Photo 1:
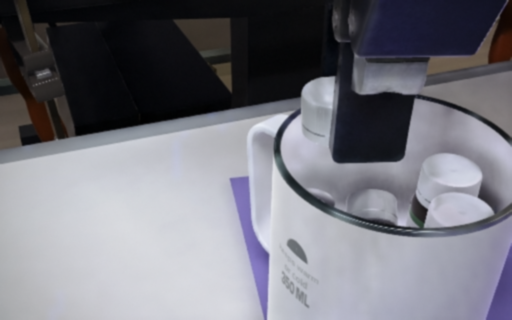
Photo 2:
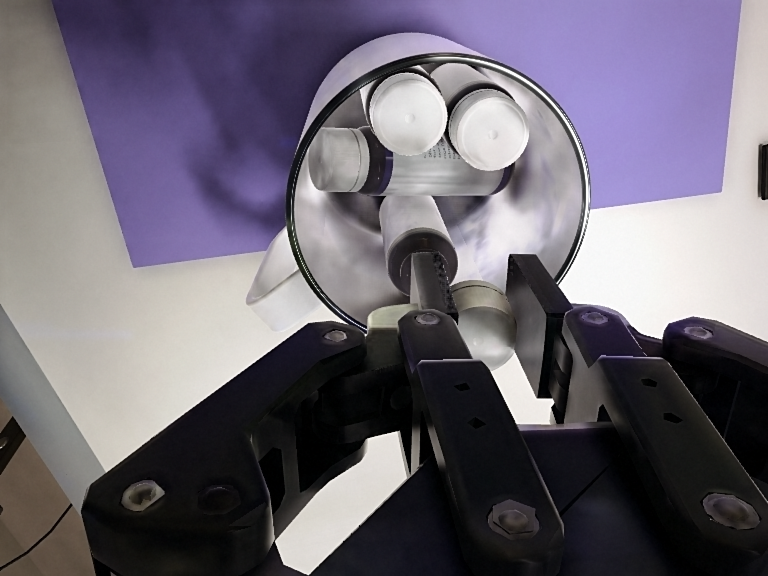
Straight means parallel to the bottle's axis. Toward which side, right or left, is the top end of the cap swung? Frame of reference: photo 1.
left
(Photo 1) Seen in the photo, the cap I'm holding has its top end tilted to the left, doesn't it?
Yes
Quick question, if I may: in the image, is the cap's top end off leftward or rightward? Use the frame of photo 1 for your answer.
It is off 5° leftward.
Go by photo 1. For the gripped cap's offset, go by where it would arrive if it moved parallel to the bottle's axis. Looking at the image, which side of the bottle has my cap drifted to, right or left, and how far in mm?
Right, 5.6 mm
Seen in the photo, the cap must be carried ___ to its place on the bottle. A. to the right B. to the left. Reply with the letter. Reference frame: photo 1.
B
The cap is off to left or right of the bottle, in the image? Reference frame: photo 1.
Right
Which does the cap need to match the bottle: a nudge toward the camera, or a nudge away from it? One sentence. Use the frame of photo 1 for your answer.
It needs a nudge away from the camera.
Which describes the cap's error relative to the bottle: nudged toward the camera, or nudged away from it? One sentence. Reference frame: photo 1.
It's nudged toward the camera.
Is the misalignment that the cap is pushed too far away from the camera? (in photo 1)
No
